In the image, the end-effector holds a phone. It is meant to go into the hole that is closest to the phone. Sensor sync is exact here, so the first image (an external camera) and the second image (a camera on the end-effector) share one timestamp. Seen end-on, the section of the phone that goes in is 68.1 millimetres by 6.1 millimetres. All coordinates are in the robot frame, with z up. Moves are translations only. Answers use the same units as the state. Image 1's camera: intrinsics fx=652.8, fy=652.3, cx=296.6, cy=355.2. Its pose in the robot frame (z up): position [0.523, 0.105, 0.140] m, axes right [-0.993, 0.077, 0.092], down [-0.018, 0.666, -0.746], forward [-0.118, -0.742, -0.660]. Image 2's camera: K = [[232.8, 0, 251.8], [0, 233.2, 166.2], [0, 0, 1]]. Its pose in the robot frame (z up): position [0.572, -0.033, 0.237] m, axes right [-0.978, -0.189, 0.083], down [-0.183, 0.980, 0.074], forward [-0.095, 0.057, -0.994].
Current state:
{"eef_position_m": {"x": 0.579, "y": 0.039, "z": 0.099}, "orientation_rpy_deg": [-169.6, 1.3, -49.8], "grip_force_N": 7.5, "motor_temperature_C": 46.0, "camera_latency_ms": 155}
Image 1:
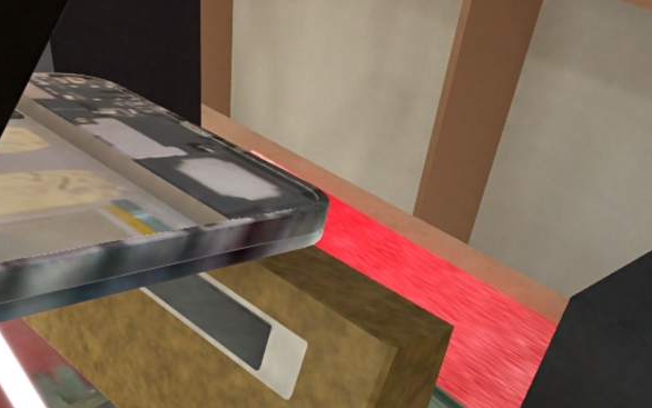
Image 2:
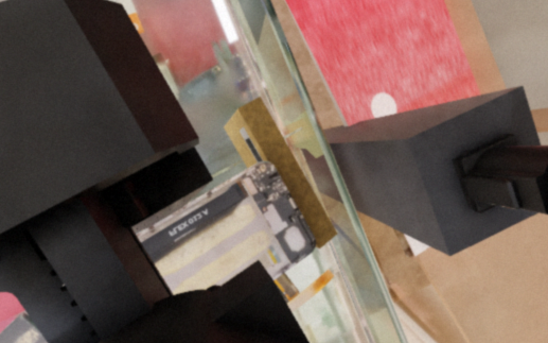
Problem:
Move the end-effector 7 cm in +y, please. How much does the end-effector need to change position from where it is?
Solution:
{"x": 0.000, "y": 0.070, "z": 0.000}
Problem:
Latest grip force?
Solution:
7.5 N
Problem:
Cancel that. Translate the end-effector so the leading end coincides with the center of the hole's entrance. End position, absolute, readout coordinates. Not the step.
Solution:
{"x": 0.591, "y": 0.030, "z": 0.067}
